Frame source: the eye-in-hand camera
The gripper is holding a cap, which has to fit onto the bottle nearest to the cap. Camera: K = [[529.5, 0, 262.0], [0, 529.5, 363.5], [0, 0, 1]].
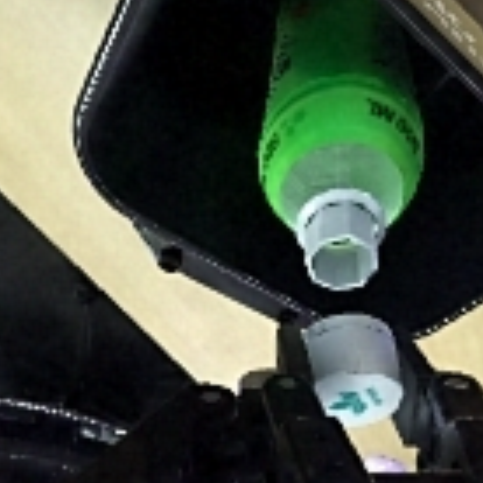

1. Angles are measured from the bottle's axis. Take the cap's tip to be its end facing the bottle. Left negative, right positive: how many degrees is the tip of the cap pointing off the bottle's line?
-6°
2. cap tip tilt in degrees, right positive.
-6
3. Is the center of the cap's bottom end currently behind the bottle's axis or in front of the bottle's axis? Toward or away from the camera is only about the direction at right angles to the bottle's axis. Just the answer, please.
behind
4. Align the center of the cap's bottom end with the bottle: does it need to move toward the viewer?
yes
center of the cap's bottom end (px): (343, 345)
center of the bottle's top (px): (341, 264)
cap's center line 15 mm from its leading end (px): (349, 385)
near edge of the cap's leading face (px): (343, 313)
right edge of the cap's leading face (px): (392, 340)
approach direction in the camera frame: [0.08, -0.79, 0.61]
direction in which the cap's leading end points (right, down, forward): [-0.02, -0.80, 0.60]
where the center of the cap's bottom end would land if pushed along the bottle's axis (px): (342, 276)
